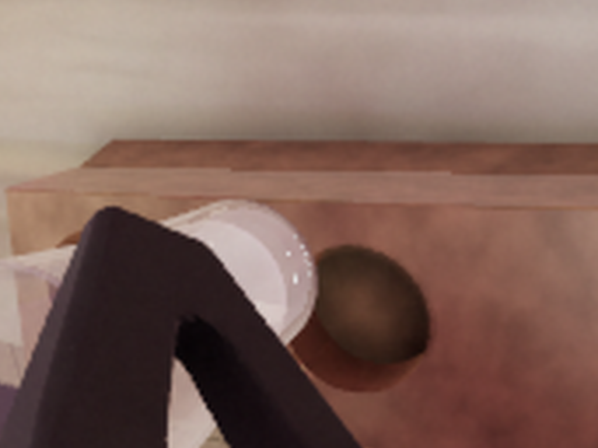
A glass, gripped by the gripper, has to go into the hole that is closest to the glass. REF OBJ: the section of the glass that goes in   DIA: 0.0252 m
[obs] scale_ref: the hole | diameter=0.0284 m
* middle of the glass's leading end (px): (247, 273)
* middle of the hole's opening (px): (354, 321)
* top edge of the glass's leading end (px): (250, 197)
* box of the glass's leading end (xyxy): [179, 197, 320, 346]
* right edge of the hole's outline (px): (429, 334)
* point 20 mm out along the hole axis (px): (312, 361)
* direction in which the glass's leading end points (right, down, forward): [0.52, -0.14, 0.84]
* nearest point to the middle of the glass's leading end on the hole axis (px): (295, 377)
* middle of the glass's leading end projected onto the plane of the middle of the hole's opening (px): (313, 231)
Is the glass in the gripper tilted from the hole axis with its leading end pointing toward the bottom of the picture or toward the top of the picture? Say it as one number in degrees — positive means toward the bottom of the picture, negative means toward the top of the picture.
0
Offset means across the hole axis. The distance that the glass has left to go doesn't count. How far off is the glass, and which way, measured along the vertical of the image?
16 mm toward the top
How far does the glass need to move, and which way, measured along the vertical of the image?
16 mm toward the bottom
